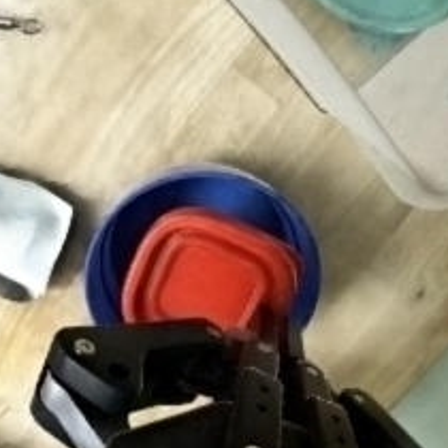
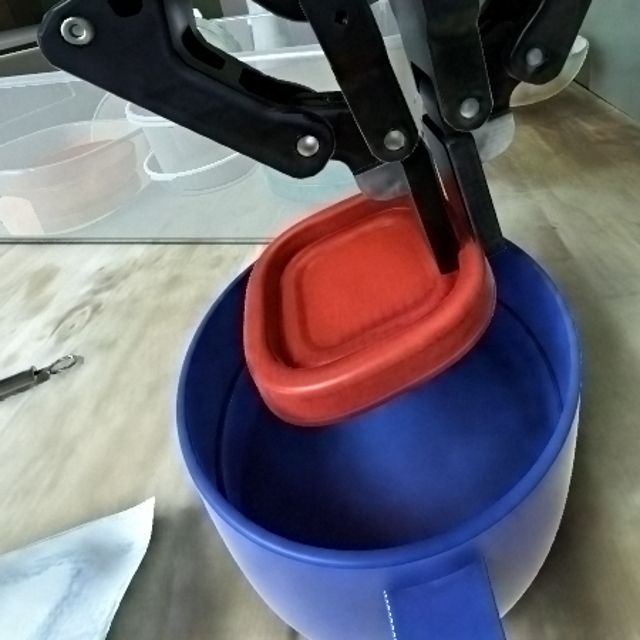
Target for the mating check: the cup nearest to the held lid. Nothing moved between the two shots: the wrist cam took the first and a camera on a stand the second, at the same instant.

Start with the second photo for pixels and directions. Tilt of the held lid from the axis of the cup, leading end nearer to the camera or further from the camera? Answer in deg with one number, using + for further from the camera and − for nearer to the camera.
2
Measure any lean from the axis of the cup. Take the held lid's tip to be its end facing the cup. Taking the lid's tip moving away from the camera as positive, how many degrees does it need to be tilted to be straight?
-2°
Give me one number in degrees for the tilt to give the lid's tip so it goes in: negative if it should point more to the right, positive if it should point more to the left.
+12°
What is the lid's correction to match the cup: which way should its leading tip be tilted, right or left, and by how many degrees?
Left, 12 degrees
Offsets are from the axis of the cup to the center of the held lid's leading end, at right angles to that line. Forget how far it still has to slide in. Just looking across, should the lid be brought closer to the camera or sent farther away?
closer
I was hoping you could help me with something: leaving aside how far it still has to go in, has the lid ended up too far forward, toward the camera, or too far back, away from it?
back
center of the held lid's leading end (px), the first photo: (212, 289)
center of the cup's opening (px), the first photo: (204, 290)
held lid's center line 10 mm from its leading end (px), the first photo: (210, 298)
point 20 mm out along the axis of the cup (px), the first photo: (207, 312)
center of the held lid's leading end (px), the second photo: (370, 281)
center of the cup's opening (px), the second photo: (374, 316)
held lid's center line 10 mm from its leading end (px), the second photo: (358, 256)
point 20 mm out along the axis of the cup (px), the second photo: (364, 258)
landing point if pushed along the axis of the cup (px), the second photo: (373, 302)
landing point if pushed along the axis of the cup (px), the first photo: (211, 282)
